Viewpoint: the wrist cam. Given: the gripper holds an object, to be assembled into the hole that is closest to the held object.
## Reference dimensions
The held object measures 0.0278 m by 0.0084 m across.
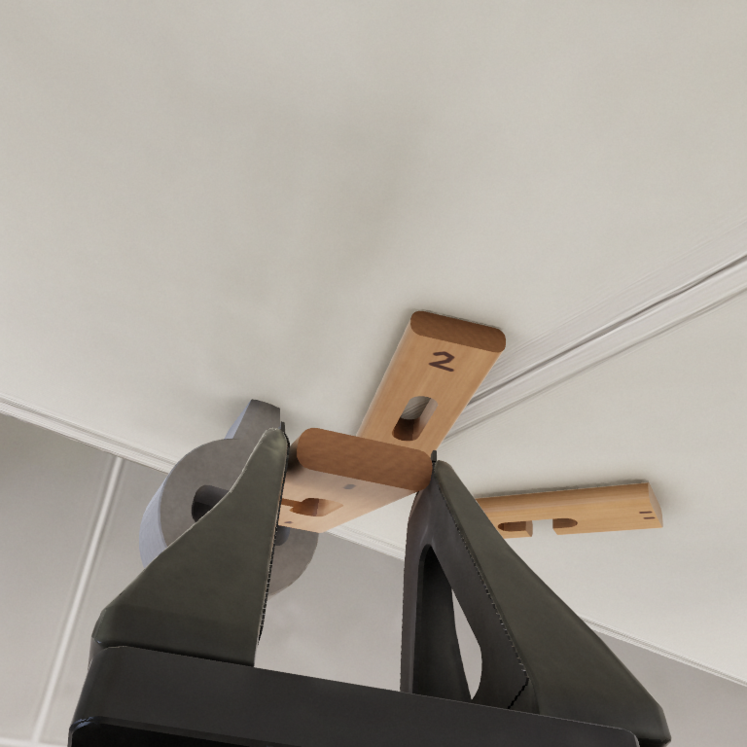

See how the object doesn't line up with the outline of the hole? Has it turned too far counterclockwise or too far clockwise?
counterclockwise

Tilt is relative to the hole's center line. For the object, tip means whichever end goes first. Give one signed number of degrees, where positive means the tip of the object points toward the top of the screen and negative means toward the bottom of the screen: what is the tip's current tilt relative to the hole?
13

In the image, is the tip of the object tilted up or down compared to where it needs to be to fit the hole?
up

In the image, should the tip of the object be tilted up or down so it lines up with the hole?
down

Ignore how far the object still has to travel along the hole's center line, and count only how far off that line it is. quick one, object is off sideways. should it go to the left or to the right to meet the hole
to the left

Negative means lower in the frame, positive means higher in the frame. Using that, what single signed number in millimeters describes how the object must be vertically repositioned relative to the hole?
+4.8 mm

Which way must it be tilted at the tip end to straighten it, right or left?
left

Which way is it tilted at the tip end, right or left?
right
